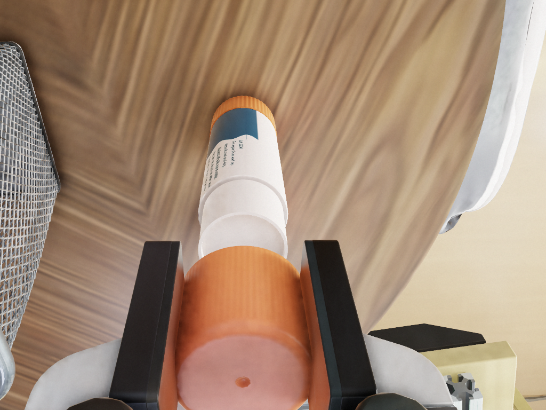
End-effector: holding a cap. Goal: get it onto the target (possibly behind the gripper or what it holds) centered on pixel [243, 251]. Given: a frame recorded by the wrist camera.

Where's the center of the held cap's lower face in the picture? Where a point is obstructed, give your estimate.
(243, 296)
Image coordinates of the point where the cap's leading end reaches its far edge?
(242, 343)
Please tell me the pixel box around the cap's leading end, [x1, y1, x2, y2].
[180, 245, 304, 343]
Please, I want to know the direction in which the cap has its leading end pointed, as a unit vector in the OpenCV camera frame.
[-0.05, -0.49, 0.87]
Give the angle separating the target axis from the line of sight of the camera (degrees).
34°
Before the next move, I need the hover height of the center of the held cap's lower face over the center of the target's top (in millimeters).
24.0 mm
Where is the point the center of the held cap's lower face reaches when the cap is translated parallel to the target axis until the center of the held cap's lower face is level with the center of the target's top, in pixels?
(243, 239)
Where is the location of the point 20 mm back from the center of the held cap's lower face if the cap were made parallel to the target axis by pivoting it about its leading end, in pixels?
(242, 363)
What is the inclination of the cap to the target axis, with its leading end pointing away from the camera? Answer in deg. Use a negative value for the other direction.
-1
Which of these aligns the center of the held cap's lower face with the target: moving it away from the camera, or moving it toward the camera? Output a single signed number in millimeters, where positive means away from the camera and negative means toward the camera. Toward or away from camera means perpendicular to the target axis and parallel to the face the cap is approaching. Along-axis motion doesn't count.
3.8
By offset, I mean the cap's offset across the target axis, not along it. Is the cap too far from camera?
No
